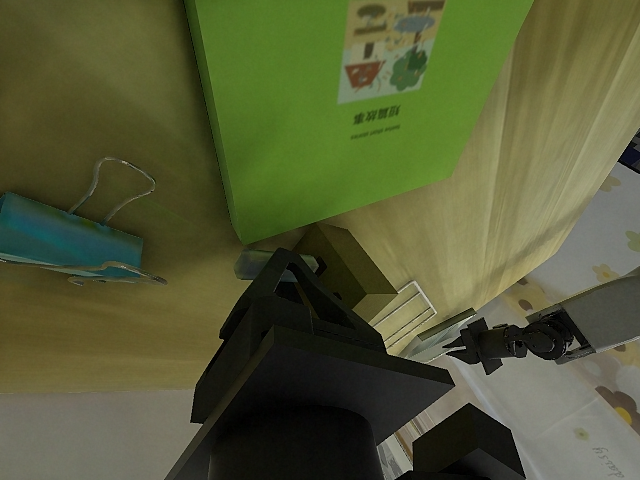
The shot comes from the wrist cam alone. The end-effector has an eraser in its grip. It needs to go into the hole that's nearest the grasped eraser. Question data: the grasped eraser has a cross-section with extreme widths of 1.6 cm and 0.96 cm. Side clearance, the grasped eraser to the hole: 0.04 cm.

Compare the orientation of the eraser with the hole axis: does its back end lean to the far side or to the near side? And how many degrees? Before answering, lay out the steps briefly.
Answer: If it were straight, the eraser would be seen about 42° from end-on
It's seen about 51° from end-on
Its back end leans 51 - 42 = 9° to the far side, so its leading end points to the near side
Answer: Far side, 9°

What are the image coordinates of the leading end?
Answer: (311, 269)

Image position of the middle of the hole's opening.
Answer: (315, 269)

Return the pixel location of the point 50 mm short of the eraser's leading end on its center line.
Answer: (240, 263)

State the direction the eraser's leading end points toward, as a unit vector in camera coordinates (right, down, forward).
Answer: [0.76, 0.12, 0.64]

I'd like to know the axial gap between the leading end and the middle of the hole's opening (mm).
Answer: 2.8 mm

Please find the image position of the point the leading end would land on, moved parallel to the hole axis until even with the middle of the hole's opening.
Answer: (314, 269)

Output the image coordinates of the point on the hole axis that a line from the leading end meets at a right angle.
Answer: (313, 269)

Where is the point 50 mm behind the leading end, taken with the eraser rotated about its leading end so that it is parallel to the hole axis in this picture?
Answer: (248, 263)
